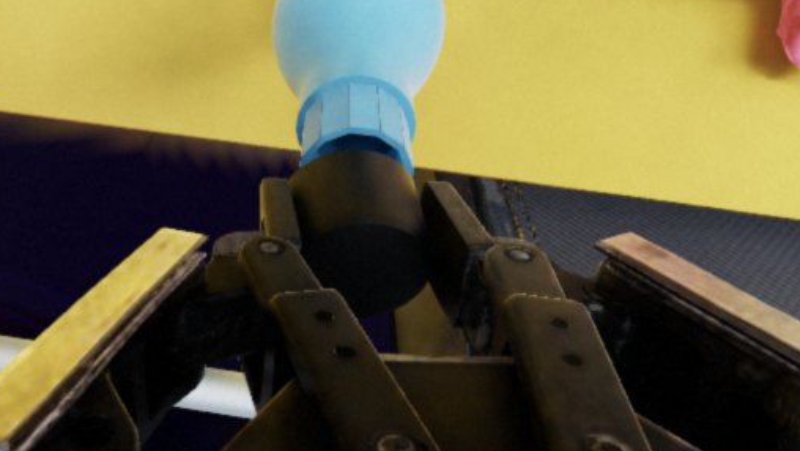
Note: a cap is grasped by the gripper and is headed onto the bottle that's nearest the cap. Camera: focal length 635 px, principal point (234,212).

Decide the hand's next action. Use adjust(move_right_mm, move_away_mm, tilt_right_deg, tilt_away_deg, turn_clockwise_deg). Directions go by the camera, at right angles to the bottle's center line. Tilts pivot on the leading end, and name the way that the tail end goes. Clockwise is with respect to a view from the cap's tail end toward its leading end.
adjust(2.2, -5.0, -7, -6, 0)
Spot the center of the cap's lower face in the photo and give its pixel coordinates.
(347,202)
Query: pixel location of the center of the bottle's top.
(354,176)
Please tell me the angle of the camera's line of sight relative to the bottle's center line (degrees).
35.0
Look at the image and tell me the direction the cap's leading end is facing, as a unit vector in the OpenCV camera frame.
[0.01, -0.69, 0.73]
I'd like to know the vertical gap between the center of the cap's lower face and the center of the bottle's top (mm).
5.4
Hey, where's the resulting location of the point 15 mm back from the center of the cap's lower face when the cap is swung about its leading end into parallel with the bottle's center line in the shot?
(347,237)
